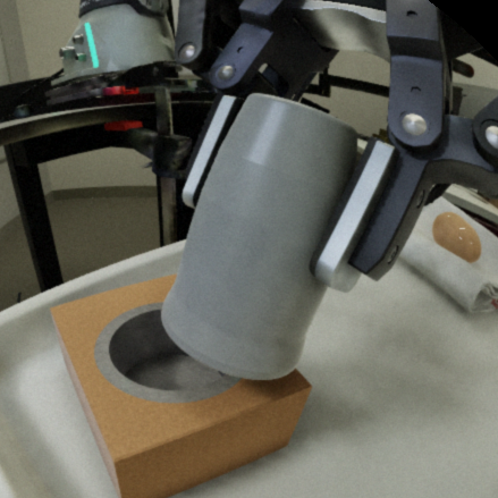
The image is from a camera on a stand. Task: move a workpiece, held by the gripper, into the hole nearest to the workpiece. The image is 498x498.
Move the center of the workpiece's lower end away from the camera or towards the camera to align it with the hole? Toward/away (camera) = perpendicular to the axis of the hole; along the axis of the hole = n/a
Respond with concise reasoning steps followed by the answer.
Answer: Lower end at (232, 330), hole at (173, 343)
Gap along the axis ≈ 15.1 mm
Pushed straight in, it lands at (227, 365)
Its miss has a component of 16.8 px towards the camera
Scale that way ≈ 1.83 px/mm
Offset = 16.8 / 1.83 = 9.2 mm
Answer: away
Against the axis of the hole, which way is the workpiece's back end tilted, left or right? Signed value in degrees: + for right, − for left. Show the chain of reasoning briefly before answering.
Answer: Lower end at (232, 330)
50 mm back along its center line: (283, 179)
If it were straight, that would be at (246, 173)
The difference has a component of 39.1 px right
At about 3.95 px/mm, that's 39.1 / 3.95 = 9.9 mm
Its back end leans asin(9.9 / 50) = 11° that way, so its lower end points left
Answer: +11
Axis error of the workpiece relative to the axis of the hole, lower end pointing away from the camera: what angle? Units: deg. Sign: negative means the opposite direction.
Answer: -3
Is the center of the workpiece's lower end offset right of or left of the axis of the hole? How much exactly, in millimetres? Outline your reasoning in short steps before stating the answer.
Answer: Lower end at (232, 330), hole at (173, 343)
Gap along the axis ≈ 15.1 mm
Pushed straight in, it lands at (227, 365)
Its miss has a component of 55.9 px right
Scale that way ≈ 2.8 px/mm
Offset = 55.9 / 2.8 = 20.0 mm
Answer: 20.0 mm right
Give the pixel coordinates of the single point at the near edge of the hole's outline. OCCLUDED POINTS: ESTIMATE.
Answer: (165, 390)
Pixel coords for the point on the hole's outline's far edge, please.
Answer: (178, 308)
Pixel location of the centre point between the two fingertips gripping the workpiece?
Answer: (261, 246)
